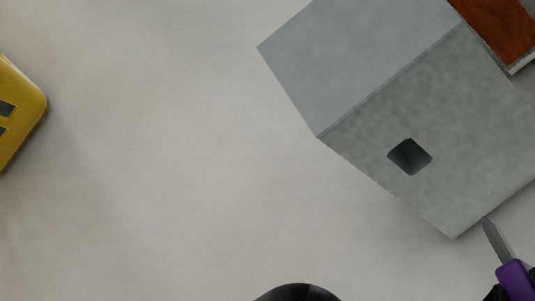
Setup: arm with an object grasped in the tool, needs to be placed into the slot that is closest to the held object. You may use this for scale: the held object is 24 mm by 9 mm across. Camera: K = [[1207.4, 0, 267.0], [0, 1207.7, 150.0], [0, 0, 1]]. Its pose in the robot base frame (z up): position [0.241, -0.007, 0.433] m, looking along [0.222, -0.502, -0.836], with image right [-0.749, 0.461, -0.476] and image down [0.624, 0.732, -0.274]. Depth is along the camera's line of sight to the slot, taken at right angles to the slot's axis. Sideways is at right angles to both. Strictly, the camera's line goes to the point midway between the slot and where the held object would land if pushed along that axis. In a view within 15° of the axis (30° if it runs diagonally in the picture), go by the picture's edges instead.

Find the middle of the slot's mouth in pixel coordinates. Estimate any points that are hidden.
(410, 157)
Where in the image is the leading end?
(485, 218)
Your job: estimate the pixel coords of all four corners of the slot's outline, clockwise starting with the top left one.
(384, 155), (408, 136), (434, 159), (411, 177)
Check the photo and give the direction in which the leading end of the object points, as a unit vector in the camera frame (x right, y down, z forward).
[-0.41, -0.82, 0.39]
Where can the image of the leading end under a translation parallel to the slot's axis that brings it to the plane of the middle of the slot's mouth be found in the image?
(429, 141)
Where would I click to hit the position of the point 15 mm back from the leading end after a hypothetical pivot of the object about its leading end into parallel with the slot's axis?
(512, 255)
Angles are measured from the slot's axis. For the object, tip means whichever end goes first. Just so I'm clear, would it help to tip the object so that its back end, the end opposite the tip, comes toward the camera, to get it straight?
Yes
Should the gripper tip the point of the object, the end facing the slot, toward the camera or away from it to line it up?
Away from it
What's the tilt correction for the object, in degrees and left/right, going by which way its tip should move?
6° left
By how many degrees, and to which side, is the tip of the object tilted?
6° to the right
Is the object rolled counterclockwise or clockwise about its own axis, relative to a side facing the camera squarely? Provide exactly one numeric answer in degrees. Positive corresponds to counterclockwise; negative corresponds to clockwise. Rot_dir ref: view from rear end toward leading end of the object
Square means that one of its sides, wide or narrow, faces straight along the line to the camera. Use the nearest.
8
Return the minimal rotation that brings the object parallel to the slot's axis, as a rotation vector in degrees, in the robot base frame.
[5, 0, 7]
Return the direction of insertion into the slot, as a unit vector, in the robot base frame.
[0.00, -1.00, 0.00]
